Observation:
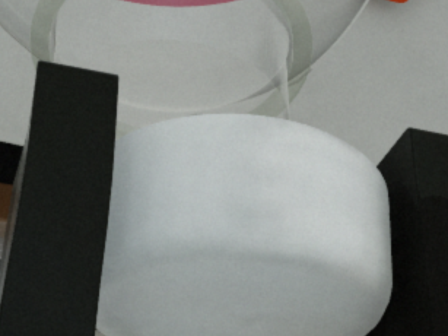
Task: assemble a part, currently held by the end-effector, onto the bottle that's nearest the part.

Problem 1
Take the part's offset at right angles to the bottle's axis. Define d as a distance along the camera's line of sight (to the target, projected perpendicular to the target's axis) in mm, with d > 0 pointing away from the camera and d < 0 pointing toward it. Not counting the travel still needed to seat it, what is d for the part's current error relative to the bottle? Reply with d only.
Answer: 5.5
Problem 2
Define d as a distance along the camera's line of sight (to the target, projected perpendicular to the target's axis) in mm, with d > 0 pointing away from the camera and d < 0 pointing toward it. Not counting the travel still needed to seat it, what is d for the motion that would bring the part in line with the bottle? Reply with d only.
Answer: -5.5
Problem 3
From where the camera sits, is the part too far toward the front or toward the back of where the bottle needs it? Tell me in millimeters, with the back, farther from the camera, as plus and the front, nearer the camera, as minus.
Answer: +5.5 mm
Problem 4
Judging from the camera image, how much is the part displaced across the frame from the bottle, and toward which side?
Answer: 6.0 mm toward the right
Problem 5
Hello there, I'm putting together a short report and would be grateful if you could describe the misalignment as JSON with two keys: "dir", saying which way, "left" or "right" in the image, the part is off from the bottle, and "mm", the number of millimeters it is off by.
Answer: {"dir": "right", "mm": 6.0}
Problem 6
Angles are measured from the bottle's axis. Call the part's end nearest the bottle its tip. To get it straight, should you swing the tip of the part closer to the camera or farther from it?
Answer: farther
